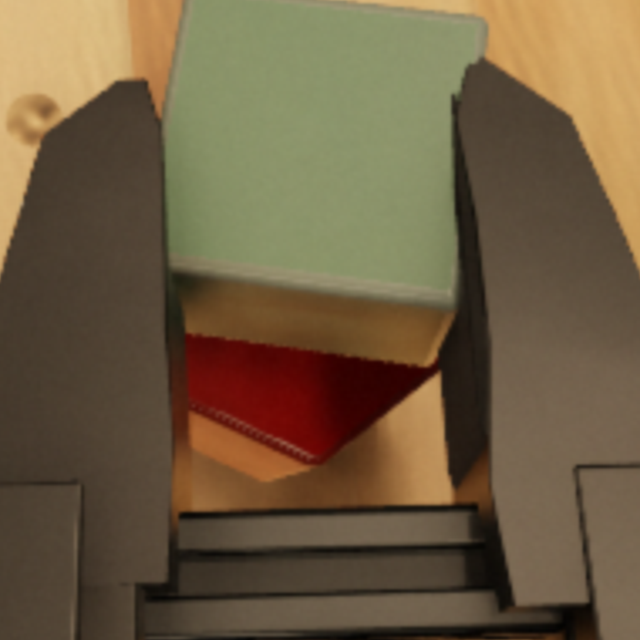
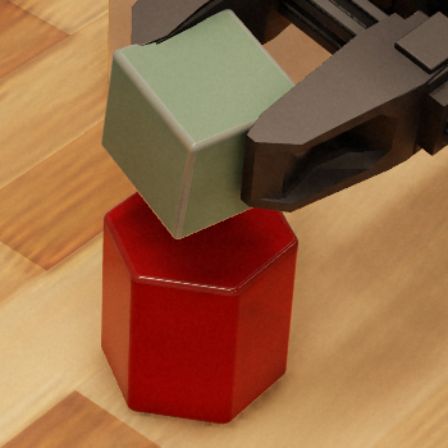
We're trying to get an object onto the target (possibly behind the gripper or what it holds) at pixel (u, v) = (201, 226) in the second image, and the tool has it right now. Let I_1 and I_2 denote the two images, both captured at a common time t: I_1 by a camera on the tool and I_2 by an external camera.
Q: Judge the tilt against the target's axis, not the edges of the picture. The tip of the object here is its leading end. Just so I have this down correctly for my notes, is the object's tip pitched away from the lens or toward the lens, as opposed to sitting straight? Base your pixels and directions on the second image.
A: Away

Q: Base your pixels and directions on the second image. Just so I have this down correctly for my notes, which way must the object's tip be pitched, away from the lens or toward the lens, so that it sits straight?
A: Toward

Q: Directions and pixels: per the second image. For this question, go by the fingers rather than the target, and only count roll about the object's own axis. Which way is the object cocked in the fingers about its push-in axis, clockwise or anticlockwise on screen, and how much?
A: clockwise, 10°

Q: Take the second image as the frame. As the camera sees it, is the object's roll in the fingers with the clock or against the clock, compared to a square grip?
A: with the clock

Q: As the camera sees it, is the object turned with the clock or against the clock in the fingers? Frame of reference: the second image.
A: with

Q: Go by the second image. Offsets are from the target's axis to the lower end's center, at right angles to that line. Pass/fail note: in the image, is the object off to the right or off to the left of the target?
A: Off to the left

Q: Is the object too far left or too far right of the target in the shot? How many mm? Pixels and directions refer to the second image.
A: Left, 2.1 mm

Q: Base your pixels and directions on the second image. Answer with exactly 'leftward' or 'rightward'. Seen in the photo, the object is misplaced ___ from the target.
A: leftward

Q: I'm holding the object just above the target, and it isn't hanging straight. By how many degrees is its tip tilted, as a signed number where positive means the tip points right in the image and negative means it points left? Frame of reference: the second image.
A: -6°

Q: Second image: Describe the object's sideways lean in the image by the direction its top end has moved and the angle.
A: Right, 6°

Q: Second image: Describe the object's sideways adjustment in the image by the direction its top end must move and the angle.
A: Left, 6°

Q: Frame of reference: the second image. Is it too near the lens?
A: Yes

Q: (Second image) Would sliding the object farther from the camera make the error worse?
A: No
